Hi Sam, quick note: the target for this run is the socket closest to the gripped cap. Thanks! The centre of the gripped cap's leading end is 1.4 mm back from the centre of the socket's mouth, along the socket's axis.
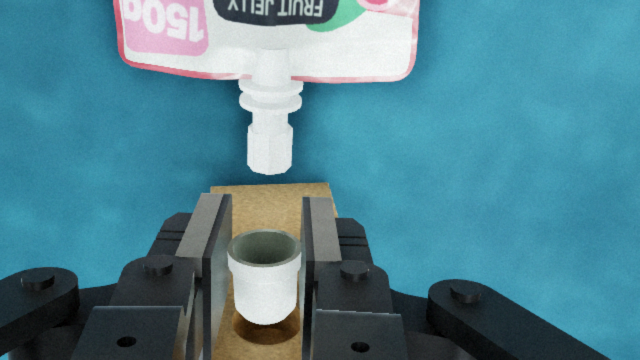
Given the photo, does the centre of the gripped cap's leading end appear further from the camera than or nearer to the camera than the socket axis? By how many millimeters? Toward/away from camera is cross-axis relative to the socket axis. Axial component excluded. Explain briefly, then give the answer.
Leading end at (265, 308), socket at (267, 319)
Gap along the axis ≈ 1.4 mm
Pushed straight in, it lands at (265, 313)
Its miss has a component of 6.5 px further from the camera
Scale that way ≈ 2.81 px/mm
Offset = 6.5 / 2.81 = 2.3 mm
Answer: further, 2.3 mm

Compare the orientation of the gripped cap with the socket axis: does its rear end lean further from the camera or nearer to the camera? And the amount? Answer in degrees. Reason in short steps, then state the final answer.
If it were straight, the gripped cap would be seen about 50° from end-on
It's seen about 54° from end-on
Its rear end leans 54 - 50 = 4° further from the camera, so its leading end points nearer to the camera
Answer: further, 4°

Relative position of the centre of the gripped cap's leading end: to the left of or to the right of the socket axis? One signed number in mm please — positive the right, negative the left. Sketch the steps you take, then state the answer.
Leading end at (265, 308), socket at (267, 319)
Gap along the axis ≈ 1.4 mm
Pushed straight in, it lands at (265, 313)
Its miss has a component of 1.8 px to the left
Scale that way ≈ 4.28 px/mm
Offset = 1.8 / 4.28 = 0.4 mm
Answer: -0.4
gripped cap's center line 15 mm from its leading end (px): (265, 253)
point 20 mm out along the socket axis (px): (267, 249)
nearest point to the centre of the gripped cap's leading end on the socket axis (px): (267, 315)
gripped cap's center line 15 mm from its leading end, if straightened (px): (265, 256)
